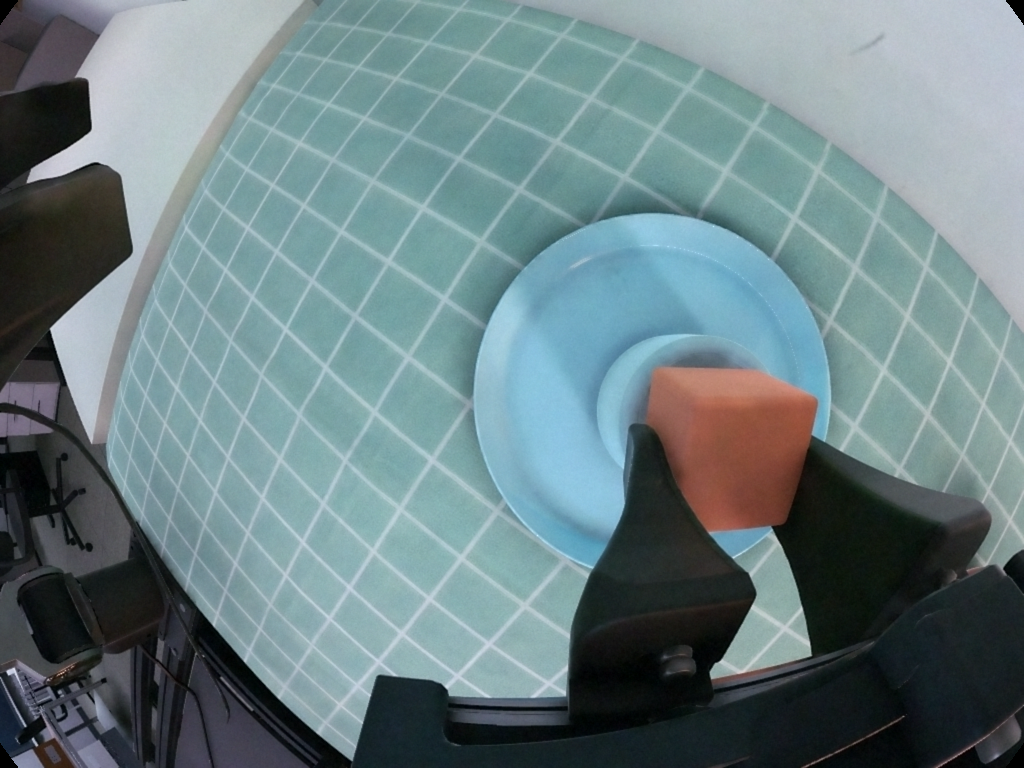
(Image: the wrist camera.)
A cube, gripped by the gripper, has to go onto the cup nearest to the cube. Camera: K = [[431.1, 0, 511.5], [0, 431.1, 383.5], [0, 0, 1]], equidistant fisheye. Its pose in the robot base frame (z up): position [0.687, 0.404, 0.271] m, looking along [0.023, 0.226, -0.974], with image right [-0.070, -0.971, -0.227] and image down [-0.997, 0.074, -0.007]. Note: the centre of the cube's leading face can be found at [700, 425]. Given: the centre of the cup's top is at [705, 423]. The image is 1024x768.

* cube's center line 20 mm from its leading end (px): [726, 450]

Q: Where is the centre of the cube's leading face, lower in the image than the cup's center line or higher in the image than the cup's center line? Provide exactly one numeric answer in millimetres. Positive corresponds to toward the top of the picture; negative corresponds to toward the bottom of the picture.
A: 0

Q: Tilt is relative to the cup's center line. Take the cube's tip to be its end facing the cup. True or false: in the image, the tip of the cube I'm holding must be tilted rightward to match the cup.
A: True

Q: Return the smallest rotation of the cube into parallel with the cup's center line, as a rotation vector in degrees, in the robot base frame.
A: [-8, 15, 0]
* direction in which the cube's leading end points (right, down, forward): [0.06, -0.24, 0.97]

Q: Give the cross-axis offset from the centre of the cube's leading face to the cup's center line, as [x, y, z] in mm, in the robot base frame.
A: [-0.6, -3.6, 0.0]

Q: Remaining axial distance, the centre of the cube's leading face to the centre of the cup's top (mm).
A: Hard to tell when looking along the axis: roughly 0 to 12 mm. A side view would settle it.

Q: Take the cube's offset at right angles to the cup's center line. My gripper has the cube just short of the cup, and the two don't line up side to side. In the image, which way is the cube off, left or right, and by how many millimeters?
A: Left, 4 mm

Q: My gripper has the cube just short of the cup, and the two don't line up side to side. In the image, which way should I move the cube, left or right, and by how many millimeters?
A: Right, 4 mm
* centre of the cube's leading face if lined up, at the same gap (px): [712, 426]
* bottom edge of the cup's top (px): [701, 508]

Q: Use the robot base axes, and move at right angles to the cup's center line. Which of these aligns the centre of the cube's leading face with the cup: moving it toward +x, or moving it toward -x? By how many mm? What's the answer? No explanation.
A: 1 mm -x

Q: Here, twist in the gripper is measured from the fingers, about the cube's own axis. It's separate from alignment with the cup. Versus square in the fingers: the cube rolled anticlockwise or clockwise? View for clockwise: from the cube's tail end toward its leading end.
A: clockwise

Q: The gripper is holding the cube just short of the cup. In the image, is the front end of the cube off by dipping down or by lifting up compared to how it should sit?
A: up

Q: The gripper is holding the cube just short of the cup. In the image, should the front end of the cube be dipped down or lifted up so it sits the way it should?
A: down
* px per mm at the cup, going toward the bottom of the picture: 3.1
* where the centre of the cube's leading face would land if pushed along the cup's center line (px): [694, 422]
